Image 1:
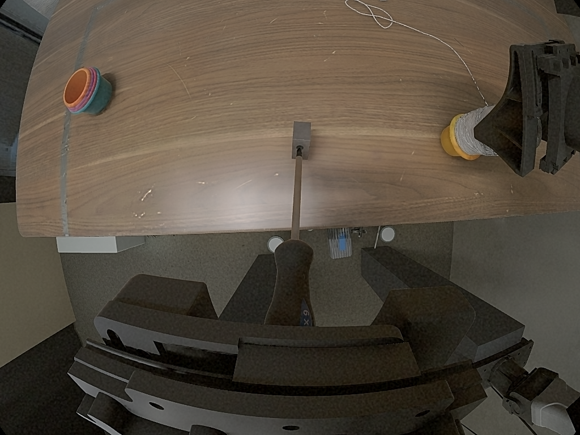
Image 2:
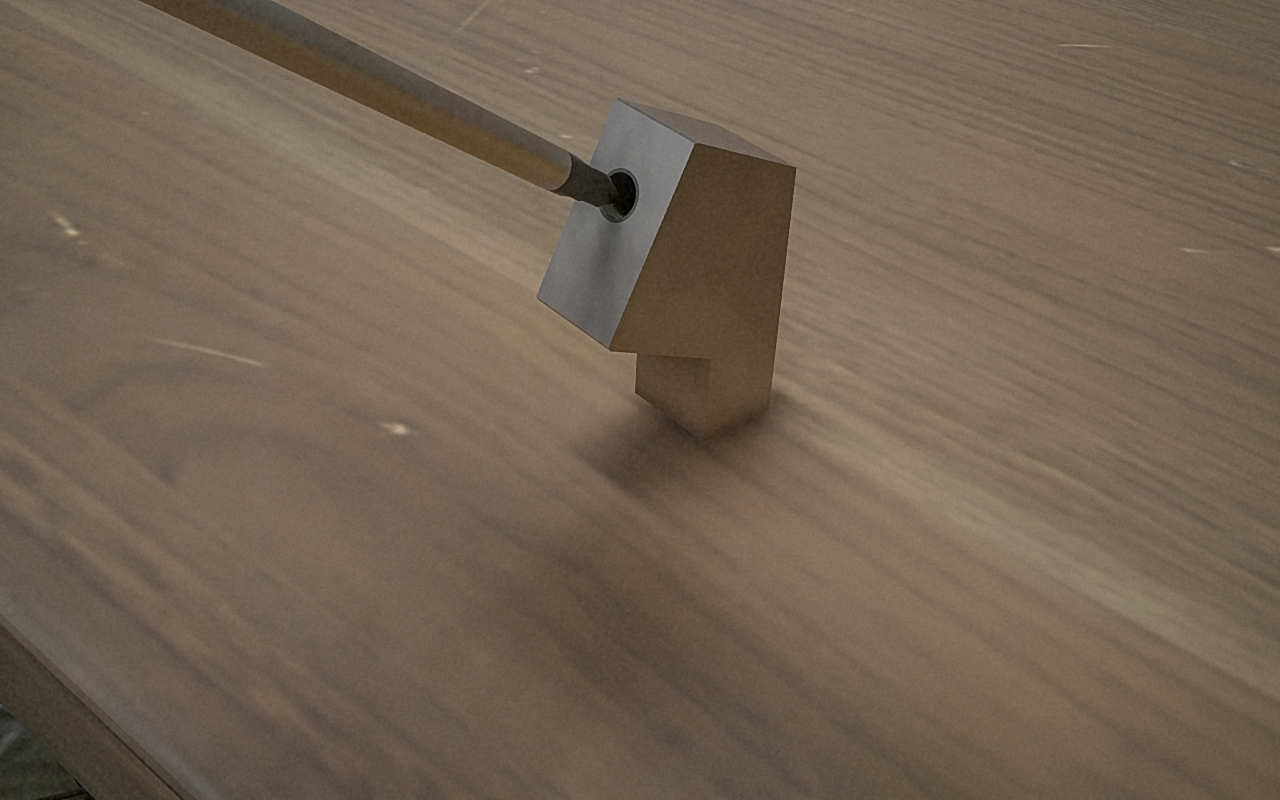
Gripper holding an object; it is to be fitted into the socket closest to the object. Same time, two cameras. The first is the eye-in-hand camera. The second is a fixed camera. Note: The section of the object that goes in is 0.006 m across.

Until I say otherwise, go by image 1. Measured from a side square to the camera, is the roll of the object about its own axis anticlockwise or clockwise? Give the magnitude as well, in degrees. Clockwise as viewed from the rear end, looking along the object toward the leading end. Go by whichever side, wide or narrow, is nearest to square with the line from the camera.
Can't tell exactly from this view: probably between 19.0° clockwise and 43.0° anticlockwise. I'd look again from closer, or from another side.
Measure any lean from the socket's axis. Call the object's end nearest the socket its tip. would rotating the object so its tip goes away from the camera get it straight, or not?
no
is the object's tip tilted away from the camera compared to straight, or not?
yes
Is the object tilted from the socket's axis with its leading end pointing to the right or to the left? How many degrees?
0.2° left
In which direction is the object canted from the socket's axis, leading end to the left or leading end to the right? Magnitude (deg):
0.2° left
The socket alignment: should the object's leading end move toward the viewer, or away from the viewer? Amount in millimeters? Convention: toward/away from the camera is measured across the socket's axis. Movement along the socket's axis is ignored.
1 mm toward
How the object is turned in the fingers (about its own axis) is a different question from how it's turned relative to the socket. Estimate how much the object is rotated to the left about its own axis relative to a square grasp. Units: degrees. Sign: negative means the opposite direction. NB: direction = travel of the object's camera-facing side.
9.6
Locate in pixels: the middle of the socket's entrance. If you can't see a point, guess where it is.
[299, 147]
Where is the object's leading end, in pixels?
[299, 148]
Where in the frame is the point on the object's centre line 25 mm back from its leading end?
[298, 166]
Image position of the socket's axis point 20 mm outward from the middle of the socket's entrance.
[298, 164]
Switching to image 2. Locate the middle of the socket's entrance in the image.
[618, 195]
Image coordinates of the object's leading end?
[614, 198]
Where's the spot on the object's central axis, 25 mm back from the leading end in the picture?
[500, 143]
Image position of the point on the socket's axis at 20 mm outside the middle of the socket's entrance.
[518, 176]
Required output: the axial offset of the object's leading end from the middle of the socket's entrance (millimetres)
0
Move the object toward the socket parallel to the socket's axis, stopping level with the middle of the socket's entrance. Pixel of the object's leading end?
[615, 198]
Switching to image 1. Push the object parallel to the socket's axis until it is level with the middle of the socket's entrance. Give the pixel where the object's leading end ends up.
[299, 148]
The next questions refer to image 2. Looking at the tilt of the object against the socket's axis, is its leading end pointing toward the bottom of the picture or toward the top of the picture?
Down
